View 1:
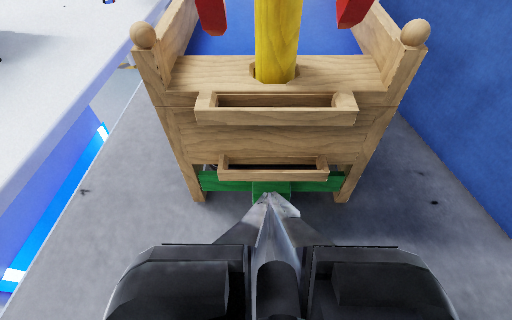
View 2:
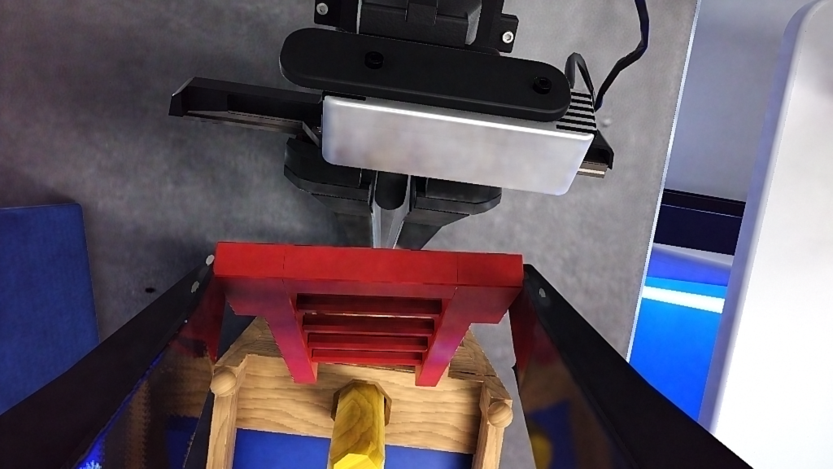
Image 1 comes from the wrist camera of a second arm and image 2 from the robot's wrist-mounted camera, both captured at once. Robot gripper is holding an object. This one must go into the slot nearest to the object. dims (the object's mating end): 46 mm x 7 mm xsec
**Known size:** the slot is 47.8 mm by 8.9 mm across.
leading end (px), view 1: (280, 27)
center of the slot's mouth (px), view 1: (275, 98)
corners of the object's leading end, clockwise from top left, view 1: (208, 24), (349, 16), (351, 30), (209, 38)
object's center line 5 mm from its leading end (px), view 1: (282, 15)
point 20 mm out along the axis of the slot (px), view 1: (278, 48)
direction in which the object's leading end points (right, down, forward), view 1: [-0.01, 0.17, 0.99]
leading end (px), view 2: (366, 377)
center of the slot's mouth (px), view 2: (368, 354)
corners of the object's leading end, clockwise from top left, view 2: (300, 368), (431, 372), (431, 386), (299, 382)
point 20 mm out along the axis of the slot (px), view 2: (367, 371)
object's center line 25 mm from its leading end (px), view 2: (367, 359)
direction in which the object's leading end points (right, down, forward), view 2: [-0.08, 0.42, 0.91]
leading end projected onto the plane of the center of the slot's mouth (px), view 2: (367, 355)
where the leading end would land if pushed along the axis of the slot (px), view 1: (276, 98)

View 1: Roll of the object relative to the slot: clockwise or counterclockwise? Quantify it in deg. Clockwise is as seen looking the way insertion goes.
counterclockwise, 5°

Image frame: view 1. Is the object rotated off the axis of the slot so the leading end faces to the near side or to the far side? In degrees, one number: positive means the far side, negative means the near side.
+30

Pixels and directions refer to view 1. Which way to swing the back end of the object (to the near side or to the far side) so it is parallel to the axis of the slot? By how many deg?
far side, 30°

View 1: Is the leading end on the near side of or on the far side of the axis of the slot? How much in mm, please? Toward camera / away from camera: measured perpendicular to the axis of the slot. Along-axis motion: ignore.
far side, 0.1 mm
